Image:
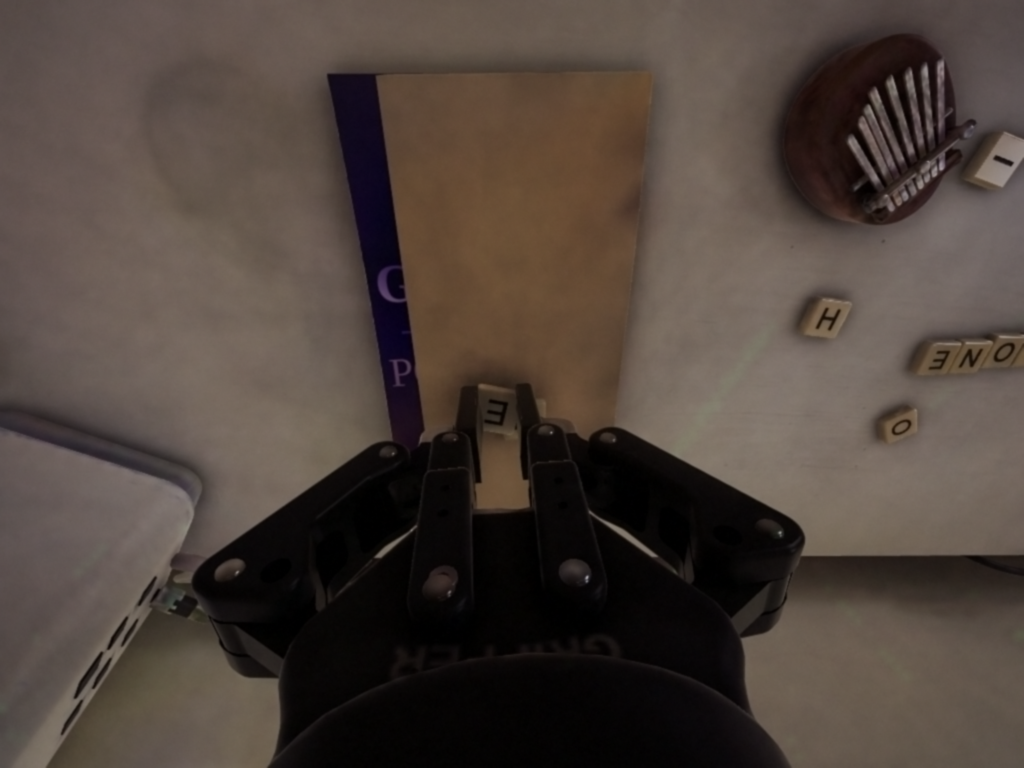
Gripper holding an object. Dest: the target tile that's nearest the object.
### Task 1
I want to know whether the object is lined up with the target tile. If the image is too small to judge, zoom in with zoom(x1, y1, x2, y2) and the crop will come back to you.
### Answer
zoom(370, 290, 570, 490)
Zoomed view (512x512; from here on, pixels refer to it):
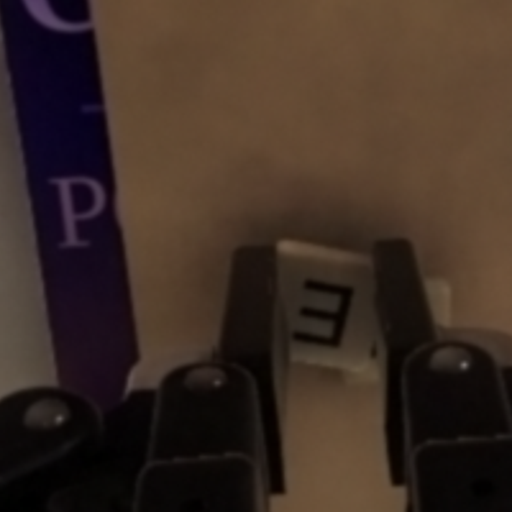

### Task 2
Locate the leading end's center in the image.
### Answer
[321, 300]

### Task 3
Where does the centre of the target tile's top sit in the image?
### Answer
[397, 337]

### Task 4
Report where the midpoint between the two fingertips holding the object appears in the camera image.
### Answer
[323, 298]

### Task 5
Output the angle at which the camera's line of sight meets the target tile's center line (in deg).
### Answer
34

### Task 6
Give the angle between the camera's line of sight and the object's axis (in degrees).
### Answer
26

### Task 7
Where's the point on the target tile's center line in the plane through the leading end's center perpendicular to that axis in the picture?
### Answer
[400, 353]

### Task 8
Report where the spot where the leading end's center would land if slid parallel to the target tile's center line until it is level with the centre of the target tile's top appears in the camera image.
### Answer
[319, 285]

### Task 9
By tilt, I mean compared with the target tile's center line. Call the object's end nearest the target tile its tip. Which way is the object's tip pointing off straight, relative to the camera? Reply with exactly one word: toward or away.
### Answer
away

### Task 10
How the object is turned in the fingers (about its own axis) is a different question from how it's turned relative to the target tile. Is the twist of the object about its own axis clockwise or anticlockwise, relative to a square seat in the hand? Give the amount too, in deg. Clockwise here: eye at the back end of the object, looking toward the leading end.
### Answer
16 degrees clockwise

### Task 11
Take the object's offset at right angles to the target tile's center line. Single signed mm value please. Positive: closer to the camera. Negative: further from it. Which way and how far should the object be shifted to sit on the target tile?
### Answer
-13

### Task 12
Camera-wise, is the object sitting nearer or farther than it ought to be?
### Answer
nearer

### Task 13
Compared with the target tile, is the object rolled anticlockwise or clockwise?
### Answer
clockwise

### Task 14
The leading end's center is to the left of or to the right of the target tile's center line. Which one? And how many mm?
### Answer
11 mm left

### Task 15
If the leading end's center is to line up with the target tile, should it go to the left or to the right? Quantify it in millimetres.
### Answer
11 mm right
